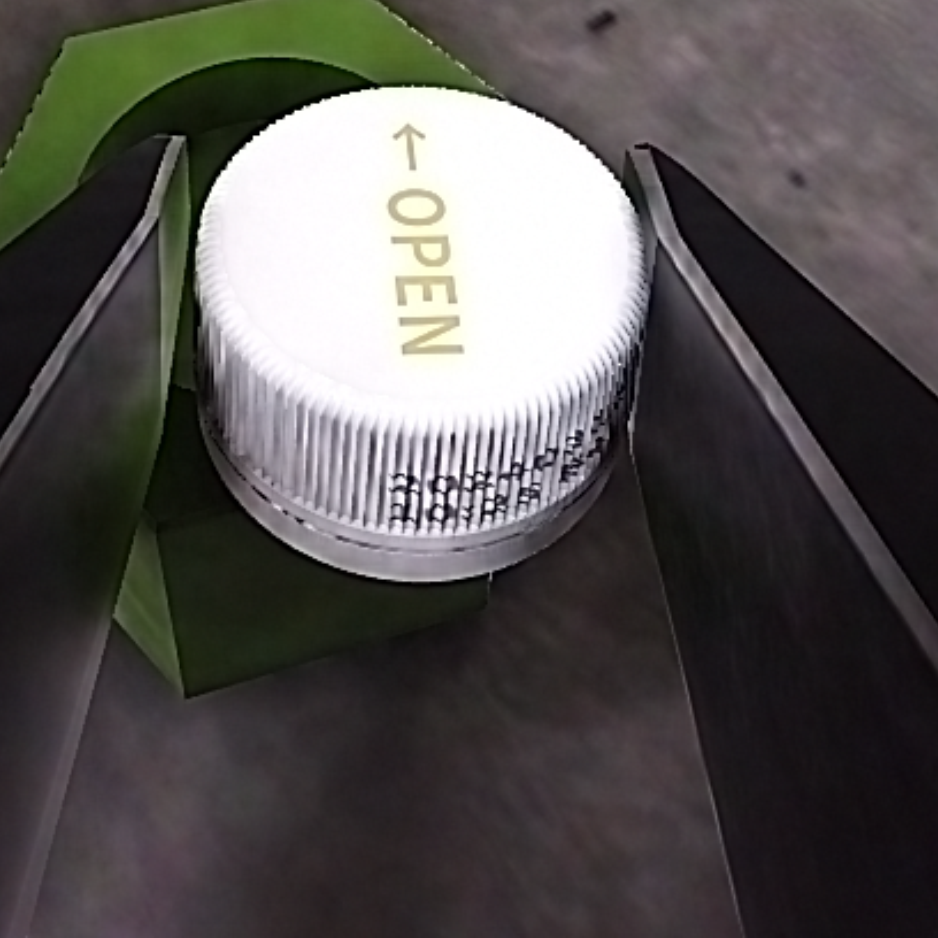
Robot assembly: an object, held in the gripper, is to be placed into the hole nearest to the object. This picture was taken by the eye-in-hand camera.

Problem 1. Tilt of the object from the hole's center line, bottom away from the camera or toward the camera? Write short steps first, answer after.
Bottom at (411, 385)
10 mm back along its center line: (419, 286)
If it were straight, that would be at (414, 311)
The difference has a component of 26.6 px away from the camera
At about 13.64 px/mm, that's 26.6 / 13.64 = 2.0 mm
Its tail end leans asin(2.0 / 10) = 12° that way, so its bottom points toward the camera
Answer: Toward

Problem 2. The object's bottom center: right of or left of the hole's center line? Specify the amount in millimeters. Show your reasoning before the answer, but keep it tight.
Bottom at (411, 385), hole at (265, 213)
Gap along the axis ≈ 5.7 mm
Pushed straight in, it lands at (409, 424)
Its miss has a component of 140.9 px right
Scale that way ≈ 13.12 px/mm
Offset = 140.9 / 13.12 = 10.7 mm
Answer: Right, 10.7 mm

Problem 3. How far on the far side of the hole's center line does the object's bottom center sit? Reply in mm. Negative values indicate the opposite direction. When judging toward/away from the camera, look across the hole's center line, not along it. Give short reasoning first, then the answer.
Bottom at (411, 385), hole at (265, 213)
Gap along the axis ≈ 5.7 mm
Pushed straight in, it lands at (409, 424)
Its miss has a component of 214.6 px toward the camera
Scale that way ≈ 11.99 px/mm
Offset = 214.6 / 11.99 = 17.9 mm
Answer: -17.9

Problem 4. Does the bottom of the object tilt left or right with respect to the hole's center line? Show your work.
Bottom at (411, 385)
10 mm back along its center line: (419, 286)
If it were straight, that would be at (414, 311)
The difference has a component of 6.7 px right
At about 14.98 px/mm, that's 6.7 / 14.98 = 0.4 mm
Its tail end leans asin(0.4 / 10) = 2° that way, so its bottom points left
Answer: Left
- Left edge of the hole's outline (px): (68, 218)
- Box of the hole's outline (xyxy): [68, 57, 460, 399]
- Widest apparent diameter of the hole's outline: 394 px
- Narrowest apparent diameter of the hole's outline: 339 px
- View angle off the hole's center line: 33°
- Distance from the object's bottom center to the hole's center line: 20.9 mm
